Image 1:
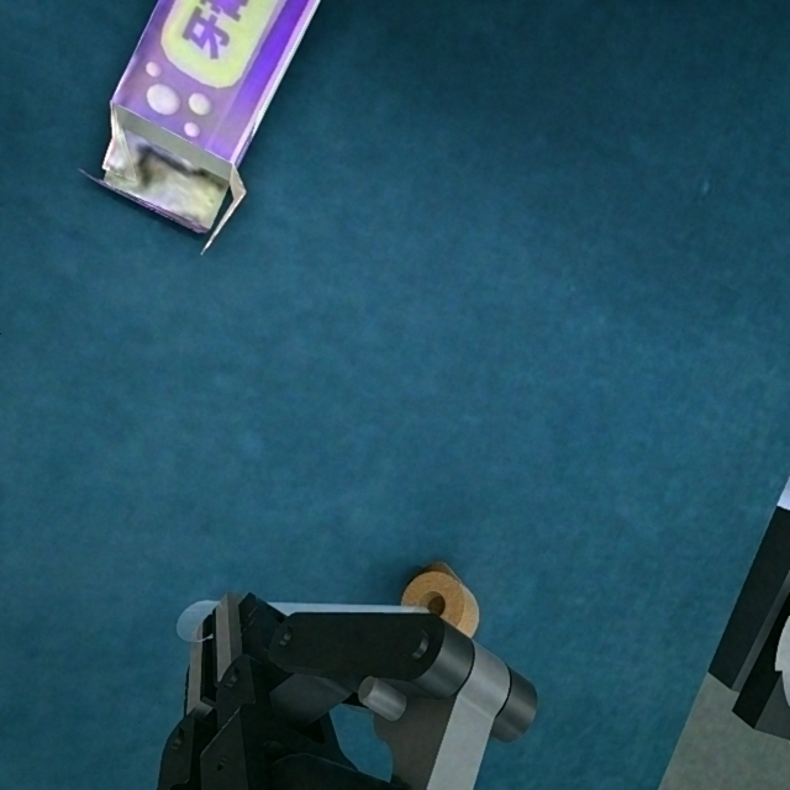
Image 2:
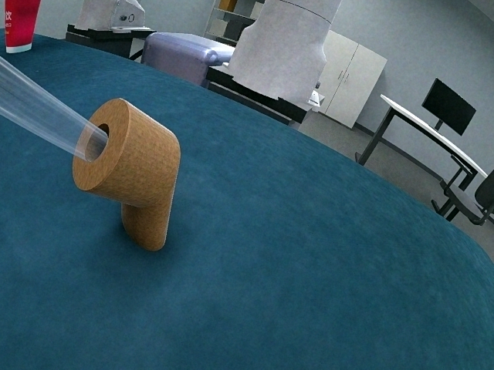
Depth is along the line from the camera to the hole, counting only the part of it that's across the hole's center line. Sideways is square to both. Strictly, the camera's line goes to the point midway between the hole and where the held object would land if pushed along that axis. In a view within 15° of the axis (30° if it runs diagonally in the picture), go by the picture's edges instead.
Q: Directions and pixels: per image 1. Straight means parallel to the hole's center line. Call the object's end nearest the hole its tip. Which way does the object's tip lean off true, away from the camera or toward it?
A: Away

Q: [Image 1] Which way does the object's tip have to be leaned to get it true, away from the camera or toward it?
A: Toward

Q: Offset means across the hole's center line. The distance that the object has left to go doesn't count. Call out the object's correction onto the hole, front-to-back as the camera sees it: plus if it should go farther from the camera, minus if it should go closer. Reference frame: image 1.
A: -0.8 mm

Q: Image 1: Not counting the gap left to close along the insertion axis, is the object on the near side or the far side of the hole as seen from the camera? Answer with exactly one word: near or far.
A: far

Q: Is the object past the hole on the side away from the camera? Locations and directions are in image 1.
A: Yes

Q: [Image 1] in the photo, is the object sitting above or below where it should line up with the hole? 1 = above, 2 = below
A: 2

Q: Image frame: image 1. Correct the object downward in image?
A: No

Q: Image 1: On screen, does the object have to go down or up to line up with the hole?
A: Up

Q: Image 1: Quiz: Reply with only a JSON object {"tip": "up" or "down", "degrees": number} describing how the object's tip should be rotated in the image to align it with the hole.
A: {"tip": "down", "degrees": 10}
